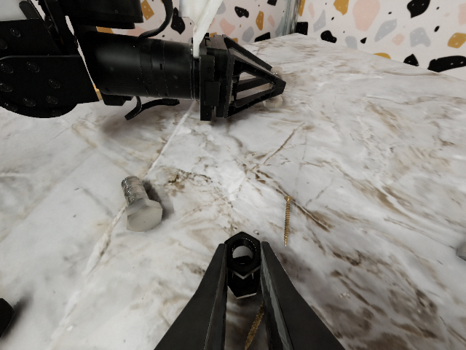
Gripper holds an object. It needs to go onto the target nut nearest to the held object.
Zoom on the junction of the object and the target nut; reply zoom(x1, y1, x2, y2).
zoom(180, 210, 300, 330)
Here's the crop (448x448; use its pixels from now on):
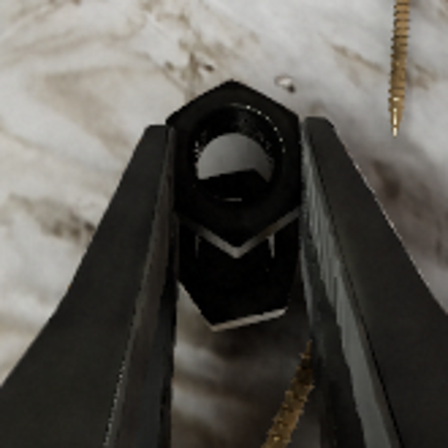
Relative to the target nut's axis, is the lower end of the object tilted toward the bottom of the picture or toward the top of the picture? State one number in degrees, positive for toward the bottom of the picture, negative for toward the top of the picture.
-2
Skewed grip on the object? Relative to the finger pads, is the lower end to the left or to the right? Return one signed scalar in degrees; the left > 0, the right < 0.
0
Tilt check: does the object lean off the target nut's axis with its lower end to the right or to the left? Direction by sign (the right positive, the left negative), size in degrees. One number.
+1
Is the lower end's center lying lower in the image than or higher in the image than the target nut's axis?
higher
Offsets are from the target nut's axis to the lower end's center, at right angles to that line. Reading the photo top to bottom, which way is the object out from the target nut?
Toward the top
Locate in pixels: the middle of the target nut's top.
(234, 241)
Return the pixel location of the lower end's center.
(234, 174)
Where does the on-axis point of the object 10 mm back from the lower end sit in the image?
(233, 158)
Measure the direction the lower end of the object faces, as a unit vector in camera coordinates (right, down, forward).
[0.05, 0.61, 0.79]
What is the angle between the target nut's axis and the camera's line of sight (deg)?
9°
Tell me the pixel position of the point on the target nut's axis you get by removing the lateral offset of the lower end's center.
(234, 235)
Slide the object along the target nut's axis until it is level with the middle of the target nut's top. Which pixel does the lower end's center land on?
(234, 182)
